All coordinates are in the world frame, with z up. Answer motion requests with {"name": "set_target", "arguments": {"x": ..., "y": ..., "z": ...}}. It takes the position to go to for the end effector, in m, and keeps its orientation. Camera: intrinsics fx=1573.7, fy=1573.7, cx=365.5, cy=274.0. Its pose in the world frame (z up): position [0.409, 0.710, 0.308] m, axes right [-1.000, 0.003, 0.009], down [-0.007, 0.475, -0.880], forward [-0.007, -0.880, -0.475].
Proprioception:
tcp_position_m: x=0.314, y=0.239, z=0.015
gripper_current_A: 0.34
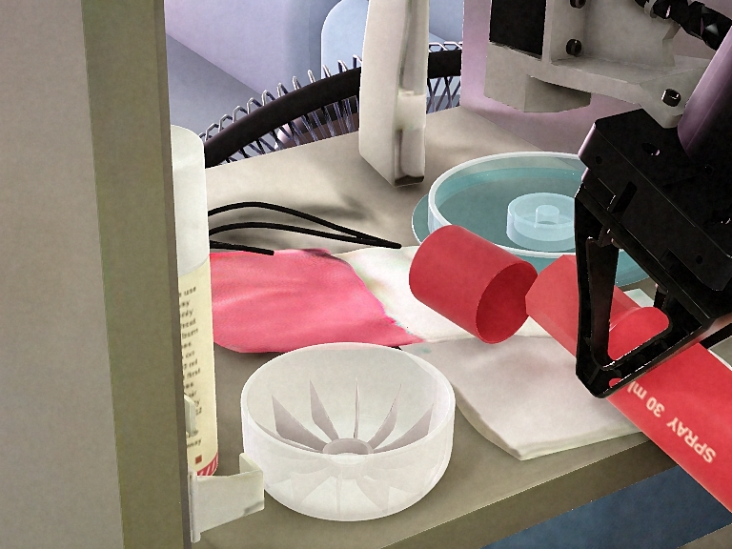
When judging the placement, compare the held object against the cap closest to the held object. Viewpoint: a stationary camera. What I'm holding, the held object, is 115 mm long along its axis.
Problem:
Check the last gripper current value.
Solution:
0.34 A
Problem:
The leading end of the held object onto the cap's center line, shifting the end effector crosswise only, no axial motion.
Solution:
{"name": "set_target", "arguments": {"x": 0.320, "y": 0.243, "z": 0.003}}
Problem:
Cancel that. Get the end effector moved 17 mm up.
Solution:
{"name": "set_target", "arguments": {"x": 0.314, "y": 0.239, "z": 0.032}}
